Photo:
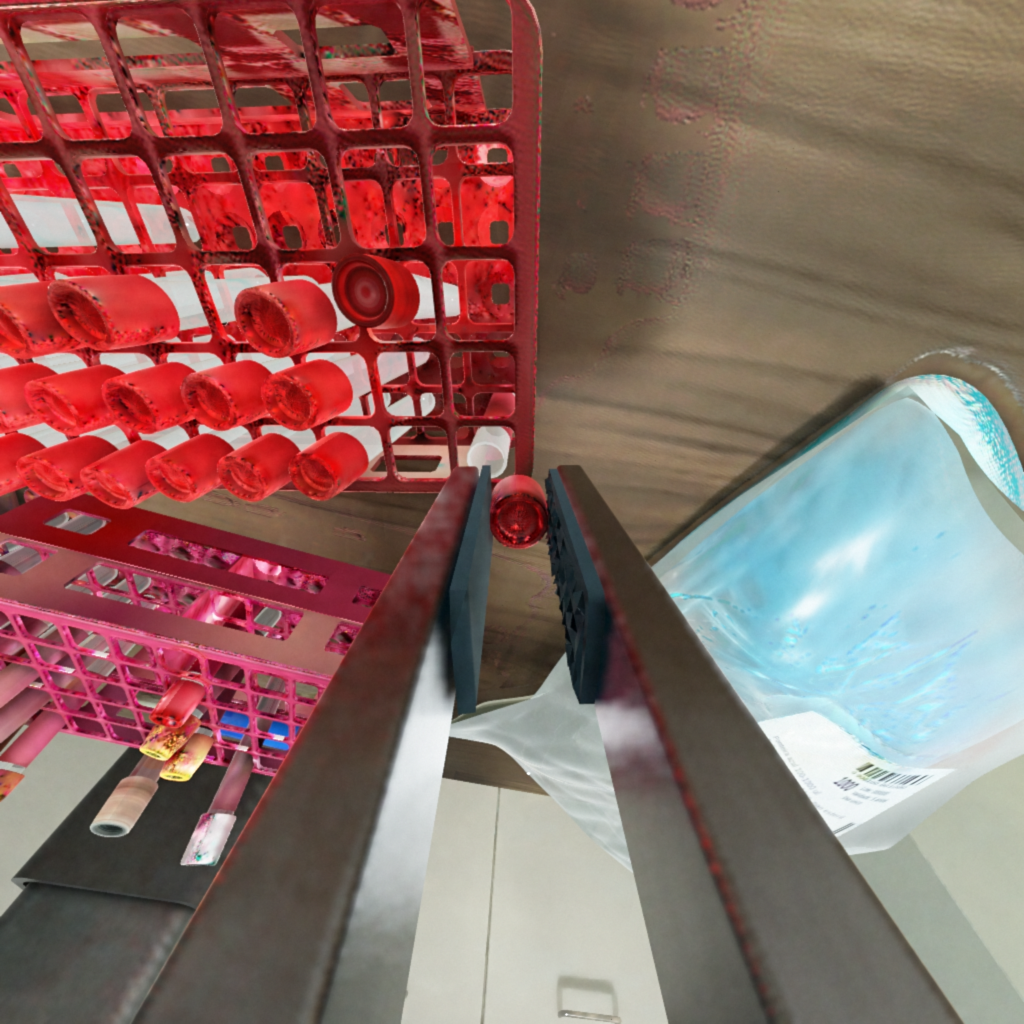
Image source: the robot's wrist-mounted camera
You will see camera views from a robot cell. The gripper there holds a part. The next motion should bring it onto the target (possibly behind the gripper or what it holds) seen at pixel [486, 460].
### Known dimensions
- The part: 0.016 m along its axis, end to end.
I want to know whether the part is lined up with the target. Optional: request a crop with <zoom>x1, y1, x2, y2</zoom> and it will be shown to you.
<zoom>440, 420, 590, 570</zoom>
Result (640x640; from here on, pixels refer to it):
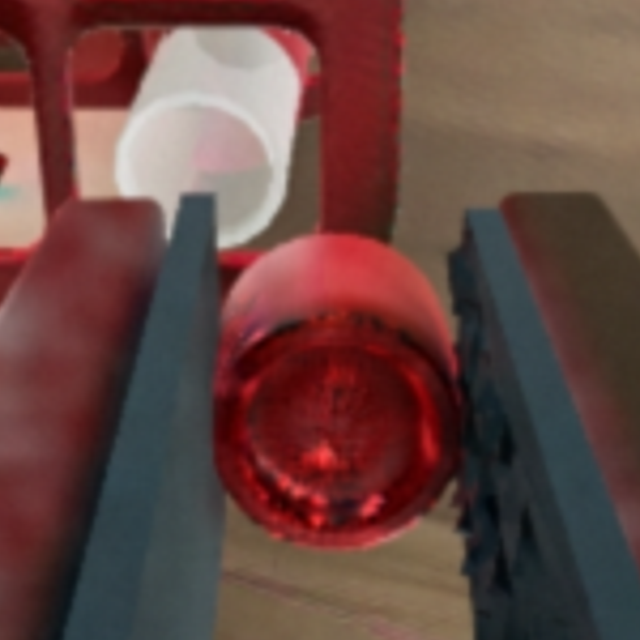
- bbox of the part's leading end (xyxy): [217, 232, 446, 450]
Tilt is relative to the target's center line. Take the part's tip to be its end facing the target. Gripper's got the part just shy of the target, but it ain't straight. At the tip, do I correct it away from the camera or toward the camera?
Toward
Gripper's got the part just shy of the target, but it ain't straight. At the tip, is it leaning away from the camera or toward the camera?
Away
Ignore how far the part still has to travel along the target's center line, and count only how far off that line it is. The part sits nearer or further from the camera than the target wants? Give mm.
Further, 6.4 mm.
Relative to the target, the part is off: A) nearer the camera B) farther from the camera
B
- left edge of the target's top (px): [112, 158]
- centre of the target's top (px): [199, 173]
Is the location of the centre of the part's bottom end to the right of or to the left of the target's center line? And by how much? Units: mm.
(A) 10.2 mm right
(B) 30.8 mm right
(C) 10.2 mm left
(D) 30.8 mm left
A
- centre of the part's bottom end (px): [332, 344]
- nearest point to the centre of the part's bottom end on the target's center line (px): [185, 225]
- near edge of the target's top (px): [211, 91]
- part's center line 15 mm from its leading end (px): [335, 429]
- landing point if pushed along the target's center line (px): [336, 286]
